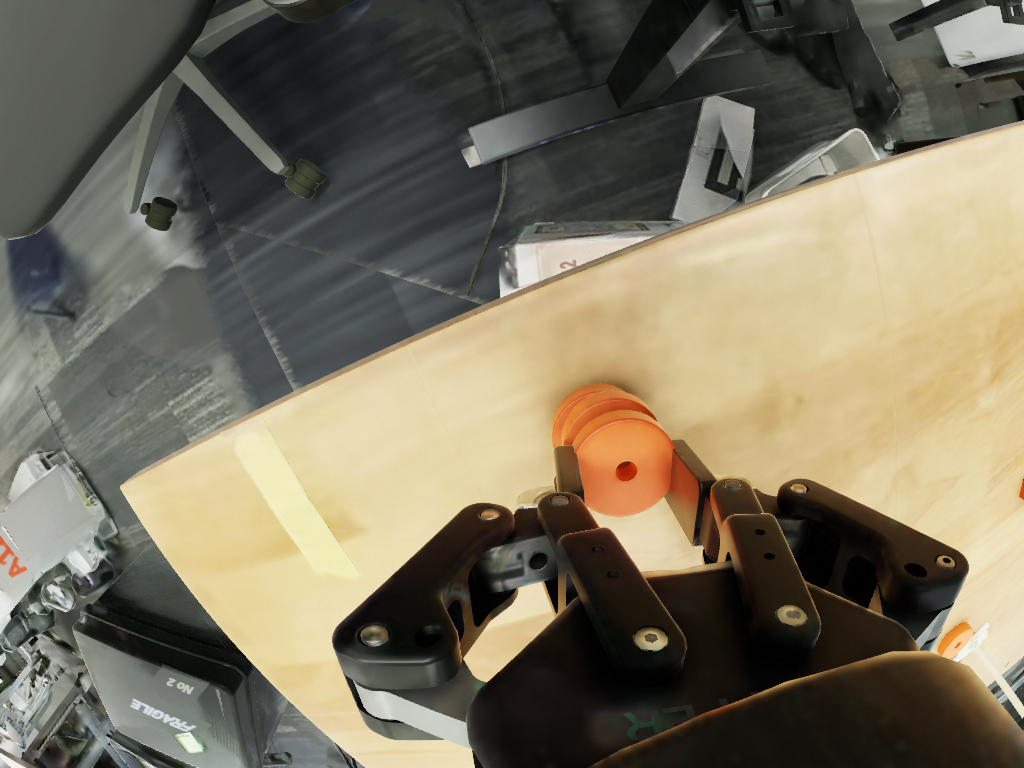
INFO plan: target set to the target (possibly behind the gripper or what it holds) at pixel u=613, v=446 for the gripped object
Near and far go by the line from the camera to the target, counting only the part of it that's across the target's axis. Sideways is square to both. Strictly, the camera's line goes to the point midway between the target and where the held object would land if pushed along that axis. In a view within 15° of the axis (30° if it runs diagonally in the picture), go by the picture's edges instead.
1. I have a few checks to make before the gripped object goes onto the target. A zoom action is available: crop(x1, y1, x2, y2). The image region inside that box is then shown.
crop(480, 330, 690, 540)
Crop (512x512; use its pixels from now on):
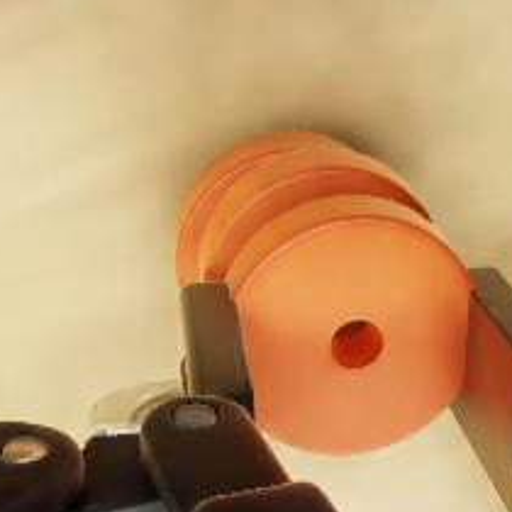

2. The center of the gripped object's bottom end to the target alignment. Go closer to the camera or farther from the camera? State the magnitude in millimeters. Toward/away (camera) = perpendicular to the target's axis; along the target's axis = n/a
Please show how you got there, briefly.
Leading end at (341, 312), target at (326, 284)
Gap along the axis ≈ 6.1 mm
Pushed straight on, it lands at (334, 294)
Its miss has a component of 12.8 px farther from the camera
Scale that way ≈ 5.89 px/mm
Offset = 12.8 / 5.89 = 2.2 mm
So: 2.2 mm closer

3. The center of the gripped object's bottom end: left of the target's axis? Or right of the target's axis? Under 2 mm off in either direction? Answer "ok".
ok
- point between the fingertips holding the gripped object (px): (339, 333)
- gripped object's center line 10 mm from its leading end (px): (354, 342)
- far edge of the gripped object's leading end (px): (381, 413)
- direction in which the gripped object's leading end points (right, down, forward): [0.03, -0.26, 0.96]
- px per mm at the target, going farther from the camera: 5.9
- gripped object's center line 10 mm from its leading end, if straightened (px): (354, 345)
